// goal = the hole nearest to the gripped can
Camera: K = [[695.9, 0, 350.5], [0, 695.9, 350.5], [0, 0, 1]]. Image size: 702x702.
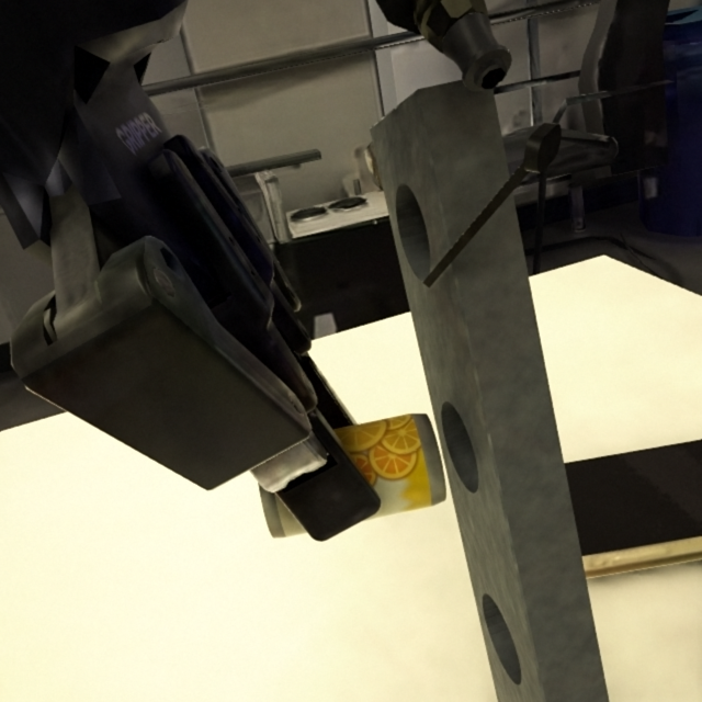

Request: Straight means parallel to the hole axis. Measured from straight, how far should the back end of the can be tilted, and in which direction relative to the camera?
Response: 6°, toward the camera
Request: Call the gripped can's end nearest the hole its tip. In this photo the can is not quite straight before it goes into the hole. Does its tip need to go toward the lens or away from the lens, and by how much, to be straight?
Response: Away from the lens, 6°
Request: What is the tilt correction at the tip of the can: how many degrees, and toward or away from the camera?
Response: 6° away from the camera
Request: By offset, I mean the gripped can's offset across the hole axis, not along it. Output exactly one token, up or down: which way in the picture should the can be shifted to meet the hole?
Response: up
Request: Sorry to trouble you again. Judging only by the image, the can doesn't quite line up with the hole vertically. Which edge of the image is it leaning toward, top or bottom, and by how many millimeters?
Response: Bottom, 1 mm
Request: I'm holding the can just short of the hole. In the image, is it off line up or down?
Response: down
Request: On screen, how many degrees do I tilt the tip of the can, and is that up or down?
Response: 5°, up
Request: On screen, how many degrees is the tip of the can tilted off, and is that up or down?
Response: 5°, down
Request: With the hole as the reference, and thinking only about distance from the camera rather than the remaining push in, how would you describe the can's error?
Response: Closer to the camera than the target
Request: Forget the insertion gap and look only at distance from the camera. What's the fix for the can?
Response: Move it away from the camera.
